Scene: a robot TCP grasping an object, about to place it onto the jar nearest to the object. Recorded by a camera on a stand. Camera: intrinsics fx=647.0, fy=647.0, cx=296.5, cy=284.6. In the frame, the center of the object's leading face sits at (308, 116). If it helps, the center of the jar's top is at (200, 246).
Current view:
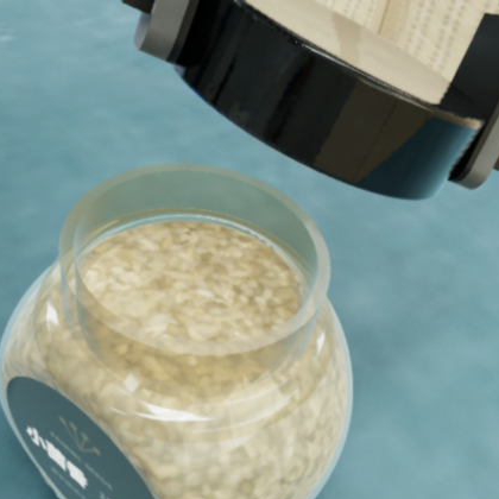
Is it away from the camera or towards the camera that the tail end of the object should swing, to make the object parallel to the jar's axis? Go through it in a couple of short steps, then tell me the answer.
If it were straight, the object would be seen about 59° from end-on
It's seen about 76° from end-on
Its tail end leans 76 - 59 = 17° away from the camera, so its leading end points towards the camera
Final answer: towards

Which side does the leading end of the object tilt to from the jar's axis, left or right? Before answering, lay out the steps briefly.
Leading end at (308, 116)
10 mm back along its center line: (330, 75)
If it were straight, that would be at (319, 75)
The difference has a component of 11.1 px right
At about 4.7 px/mm, that's 11.1 / 4.7 = 2.4 mm
Its tail end leans asin(2.4 / 10) = 14° that way, so its leading end points left
Final answer: left

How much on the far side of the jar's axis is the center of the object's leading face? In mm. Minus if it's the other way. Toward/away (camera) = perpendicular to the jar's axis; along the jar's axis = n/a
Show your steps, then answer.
Leading end at (308, 116), jar at (200, 246)
Gap along the axis ≈ 27.4 mm
Pushed straight on, it lands at (284, 209)
Its miss has a component of 53.5 px away from the camera
Scale that way ≈ 2.78 px/mm
Offset = 53.5 / 2.78 = 19.2 mm
Final answer: 19.2

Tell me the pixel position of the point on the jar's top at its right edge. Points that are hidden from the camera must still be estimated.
(332, 273)

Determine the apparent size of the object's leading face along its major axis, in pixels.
307

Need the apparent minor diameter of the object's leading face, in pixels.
78

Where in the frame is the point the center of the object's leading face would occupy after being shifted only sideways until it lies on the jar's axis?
(215, 148)
